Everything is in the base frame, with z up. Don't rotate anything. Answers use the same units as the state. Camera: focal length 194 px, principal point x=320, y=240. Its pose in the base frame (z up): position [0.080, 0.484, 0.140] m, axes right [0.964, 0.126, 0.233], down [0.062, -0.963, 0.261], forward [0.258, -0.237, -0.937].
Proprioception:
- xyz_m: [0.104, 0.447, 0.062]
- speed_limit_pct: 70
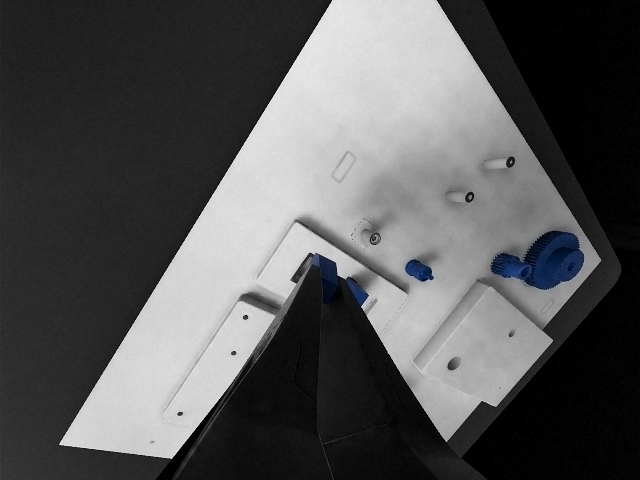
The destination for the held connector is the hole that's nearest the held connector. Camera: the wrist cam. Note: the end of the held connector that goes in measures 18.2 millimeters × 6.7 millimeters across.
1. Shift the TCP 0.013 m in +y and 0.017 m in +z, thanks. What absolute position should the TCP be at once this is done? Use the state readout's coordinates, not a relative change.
[0.104, 0.460, 0.079]

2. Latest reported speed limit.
70%

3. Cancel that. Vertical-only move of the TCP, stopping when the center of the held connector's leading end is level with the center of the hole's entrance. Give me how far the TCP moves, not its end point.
[0.000, 0.000, -0.030]
